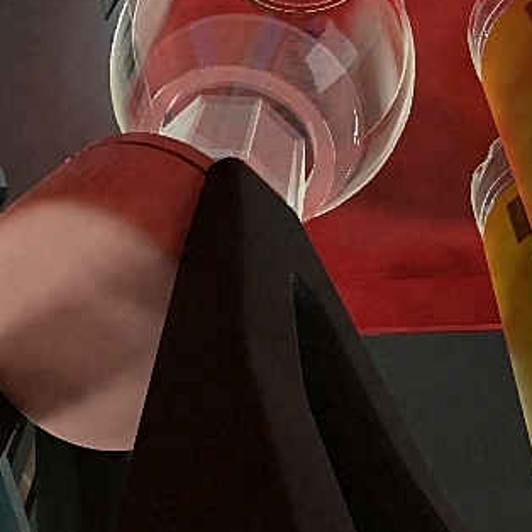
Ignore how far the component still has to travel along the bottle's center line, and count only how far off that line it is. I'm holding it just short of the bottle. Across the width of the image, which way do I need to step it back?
To the right.

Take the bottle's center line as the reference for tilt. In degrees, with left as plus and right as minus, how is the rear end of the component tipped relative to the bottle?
+9°

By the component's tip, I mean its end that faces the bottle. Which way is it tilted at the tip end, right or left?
right

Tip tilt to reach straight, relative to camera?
7° toward the camera.

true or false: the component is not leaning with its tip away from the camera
false

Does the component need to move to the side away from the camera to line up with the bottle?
Yes

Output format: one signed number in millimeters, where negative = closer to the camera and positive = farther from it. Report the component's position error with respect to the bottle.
-2
